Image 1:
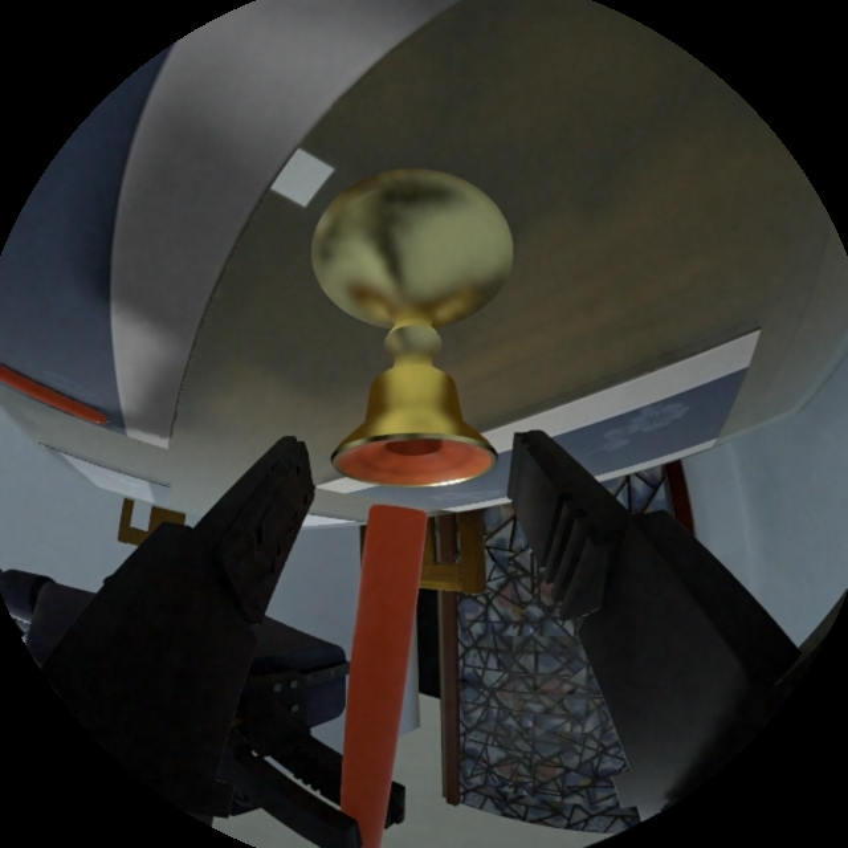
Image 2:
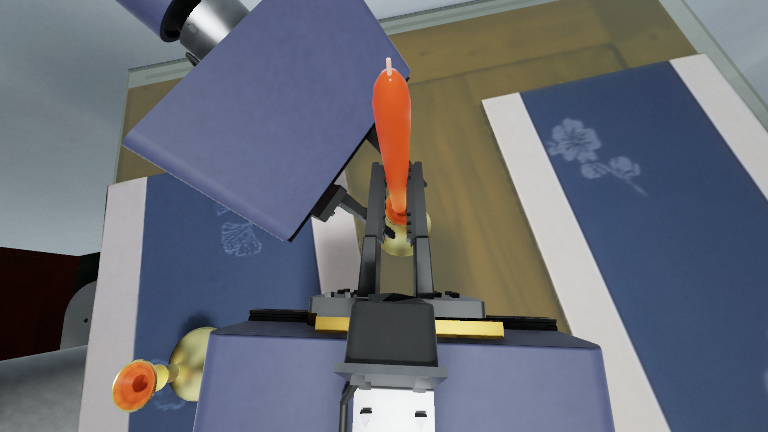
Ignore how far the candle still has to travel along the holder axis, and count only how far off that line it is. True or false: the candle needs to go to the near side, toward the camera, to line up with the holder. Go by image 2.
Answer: False

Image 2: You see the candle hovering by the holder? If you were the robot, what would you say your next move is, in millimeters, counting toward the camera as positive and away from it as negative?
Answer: -2.0 mm

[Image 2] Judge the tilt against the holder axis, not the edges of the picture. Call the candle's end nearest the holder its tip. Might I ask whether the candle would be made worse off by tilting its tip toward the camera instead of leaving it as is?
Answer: No

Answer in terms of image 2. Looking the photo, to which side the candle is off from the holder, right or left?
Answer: Left

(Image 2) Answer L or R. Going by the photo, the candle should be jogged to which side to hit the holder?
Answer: R

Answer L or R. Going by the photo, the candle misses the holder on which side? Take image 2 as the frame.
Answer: L
